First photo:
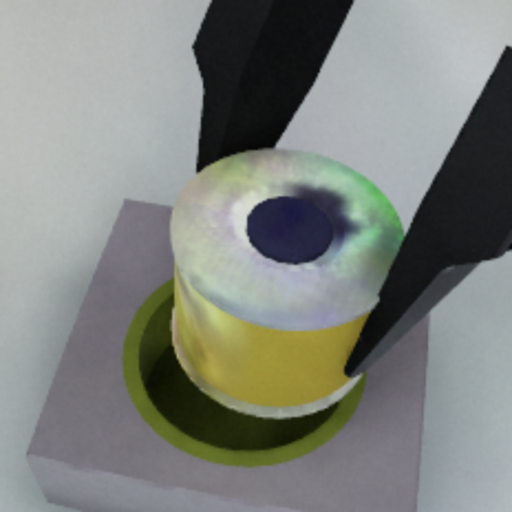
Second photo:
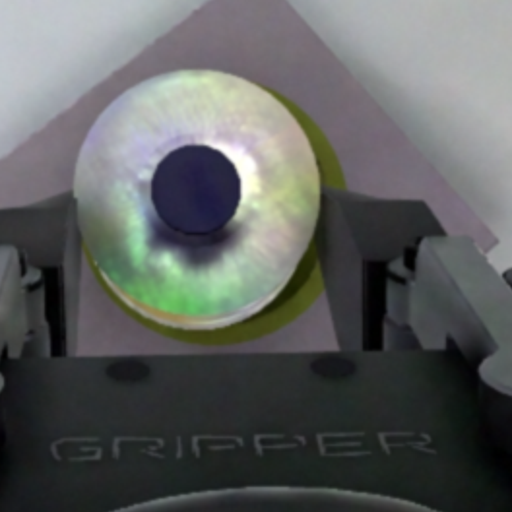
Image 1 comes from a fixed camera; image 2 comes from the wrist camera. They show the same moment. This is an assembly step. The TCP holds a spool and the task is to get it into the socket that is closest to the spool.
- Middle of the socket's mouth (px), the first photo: (245, 354)
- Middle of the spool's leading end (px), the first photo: (272, 330)
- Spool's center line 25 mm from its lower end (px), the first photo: (287, 240)
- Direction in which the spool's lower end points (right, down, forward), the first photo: [-0.14, 0.60, 0.79]
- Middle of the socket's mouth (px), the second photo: (211, 206)
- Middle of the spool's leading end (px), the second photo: (195, 217)
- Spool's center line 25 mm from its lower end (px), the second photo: (195, 192)
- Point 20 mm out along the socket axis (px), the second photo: (214, 183)
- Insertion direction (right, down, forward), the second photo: [0.06, 0.33, 0.94]
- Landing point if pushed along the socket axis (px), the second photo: (195, 226)
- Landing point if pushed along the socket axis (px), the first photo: (269, 354)

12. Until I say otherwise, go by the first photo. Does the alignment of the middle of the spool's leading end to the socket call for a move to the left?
Yes

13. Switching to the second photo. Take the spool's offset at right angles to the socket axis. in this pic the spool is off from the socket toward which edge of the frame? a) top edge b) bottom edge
b

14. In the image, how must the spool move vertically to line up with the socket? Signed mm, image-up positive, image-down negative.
+4 mm

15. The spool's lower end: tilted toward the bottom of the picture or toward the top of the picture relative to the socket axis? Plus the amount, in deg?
Up, 1.3°
